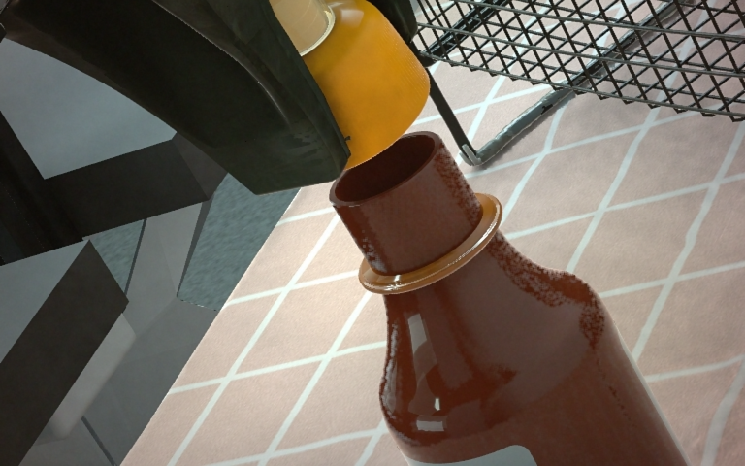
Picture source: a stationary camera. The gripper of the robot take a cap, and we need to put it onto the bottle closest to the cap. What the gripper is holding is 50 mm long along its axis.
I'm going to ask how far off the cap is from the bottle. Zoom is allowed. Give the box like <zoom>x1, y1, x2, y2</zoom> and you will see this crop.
<zoom>180, 0, 520, 340</zoom>
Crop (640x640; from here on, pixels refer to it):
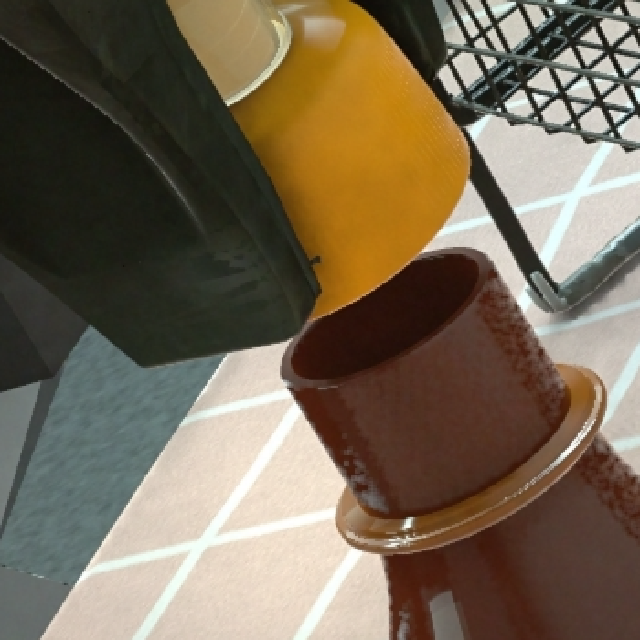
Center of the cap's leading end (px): [332, 225]
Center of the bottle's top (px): [384, 315]
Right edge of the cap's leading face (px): [466, 139]
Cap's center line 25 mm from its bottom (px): [211, 40]
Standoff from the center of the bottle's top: 11.2 mm
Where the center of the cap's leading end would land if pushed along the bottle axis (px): [384, 314]
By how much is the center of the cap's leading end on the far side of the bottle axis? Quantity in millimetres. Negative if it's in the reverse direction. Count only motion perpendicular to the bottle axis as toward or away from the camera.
0.5
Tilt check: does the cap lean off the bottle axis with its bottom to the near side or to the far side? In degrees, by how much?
Far side, 9°
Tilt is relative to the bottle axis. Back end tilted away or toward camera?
toward
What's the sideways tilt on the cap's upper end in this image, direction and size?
Left, 3°
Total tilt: 9°
